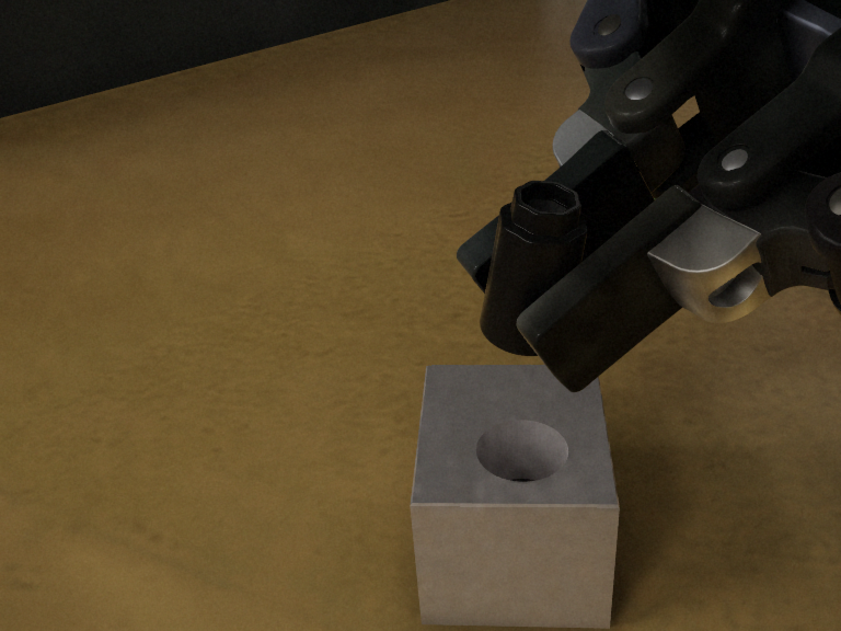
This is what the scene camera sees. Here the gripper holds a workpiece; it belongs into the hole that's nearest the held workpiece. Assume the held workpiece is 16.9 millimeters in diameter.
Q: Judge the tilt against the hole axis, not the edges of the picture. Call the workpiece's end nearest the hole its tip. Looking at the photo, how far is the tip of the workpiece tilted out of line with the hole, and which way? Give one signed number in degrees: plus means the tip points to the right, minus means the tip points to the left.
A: -8.2°
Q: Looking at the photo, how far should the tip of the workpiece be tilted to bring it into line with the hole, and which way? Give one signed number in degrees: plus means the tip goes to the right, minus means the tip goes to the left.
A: 8.2°
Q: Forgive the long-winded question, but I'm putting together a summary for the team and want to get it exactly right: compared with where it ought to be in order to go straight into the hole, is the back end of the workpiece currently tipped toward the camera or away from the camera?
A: Toward
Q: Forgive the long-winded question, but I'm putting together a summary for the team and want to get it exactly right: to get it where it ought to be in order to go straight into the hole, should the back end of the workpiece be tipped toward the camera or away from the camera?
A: Away
